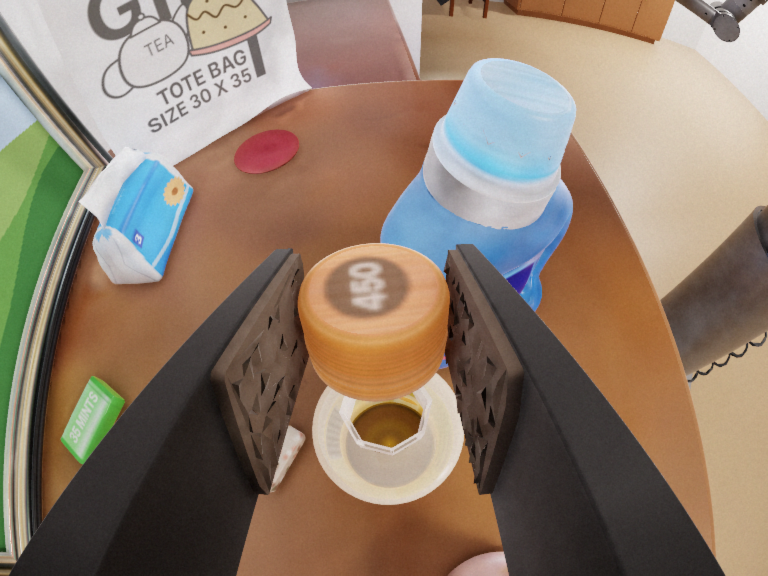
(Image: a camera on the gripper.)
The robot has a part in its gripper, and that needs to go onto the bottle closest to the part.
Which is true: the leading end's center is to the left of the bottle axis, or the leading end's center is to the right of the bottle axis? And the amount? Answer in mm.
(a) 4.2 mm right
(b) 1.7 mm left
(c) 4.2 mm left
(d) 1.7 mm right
b
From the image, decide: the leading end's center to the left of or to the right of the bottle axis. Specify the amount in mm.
1.7 mm left
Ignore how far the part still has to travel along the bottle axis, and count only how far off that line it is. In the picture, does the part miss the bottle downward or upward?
It misses upward in the picture.
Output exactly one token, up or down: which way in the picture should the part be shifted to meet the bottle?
down
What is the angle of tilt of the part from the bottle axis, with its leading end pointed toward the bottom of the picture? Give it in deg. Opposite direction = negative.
18
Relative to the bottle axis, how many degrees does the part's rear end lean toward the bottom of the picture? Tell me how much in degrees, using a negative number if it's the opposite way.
-18
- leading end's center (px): x=377, y=343
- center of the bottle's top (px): x=385, y=407
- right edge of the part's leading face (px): x=444, y=341
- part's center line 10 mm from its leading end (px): x=374, y=314
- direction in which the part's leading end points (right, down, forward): [0.04, 0.73, 0.68]
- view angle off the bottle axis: 10 degrees
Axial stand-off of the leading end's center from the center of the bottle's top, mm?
Unclear from nearly end-on: roughly 18 to 29 mm. A side view would help.
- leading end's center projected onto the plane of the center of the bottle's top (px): x=380, y=369
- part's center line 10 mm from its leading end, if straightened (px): x=375, y=327
